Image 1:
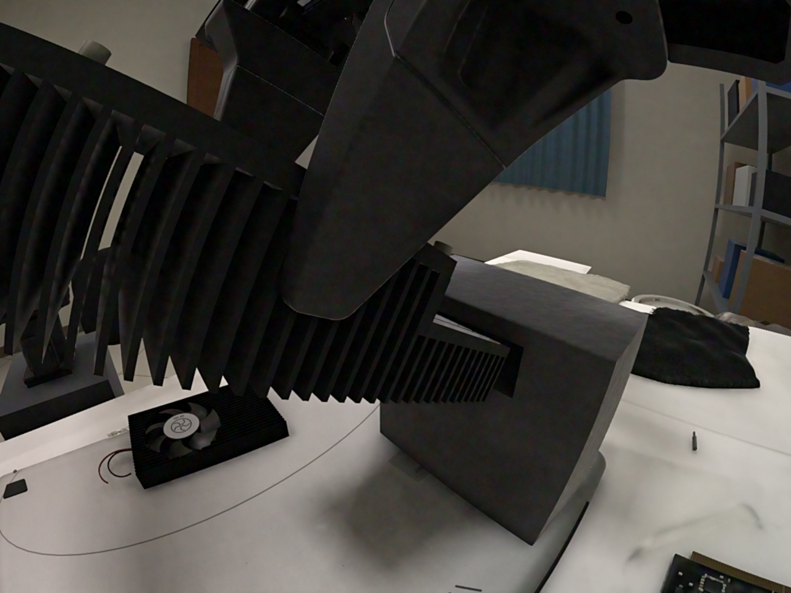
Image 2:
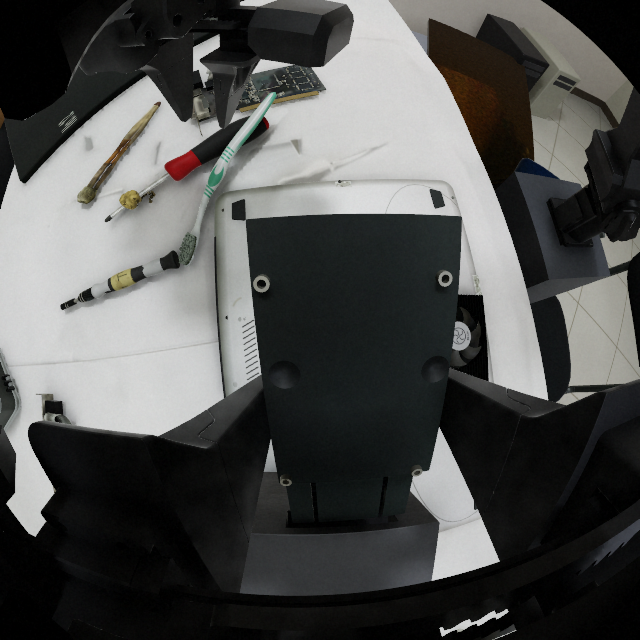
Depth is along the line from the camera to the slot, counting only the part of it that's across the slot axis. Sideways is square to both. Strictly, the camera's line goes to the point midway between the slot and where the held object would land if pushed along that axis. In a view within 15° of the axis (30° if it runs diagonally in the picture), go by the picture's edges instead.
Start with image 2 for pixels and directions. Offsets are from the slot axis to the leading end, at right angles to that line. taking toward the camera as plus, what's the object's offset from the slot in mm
+1.6 mm
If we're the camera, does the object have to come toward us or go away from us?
away from us
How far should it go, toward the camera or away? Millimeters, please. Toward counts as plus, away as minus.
-1.6 mm
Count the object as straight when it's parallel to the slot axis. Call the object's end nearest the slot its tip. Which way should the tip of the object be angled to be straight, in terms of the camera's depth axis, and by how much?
Toward the camera, 28.4°
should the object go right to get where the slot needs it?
no
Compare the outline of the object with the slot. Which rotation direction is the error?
Clockwise
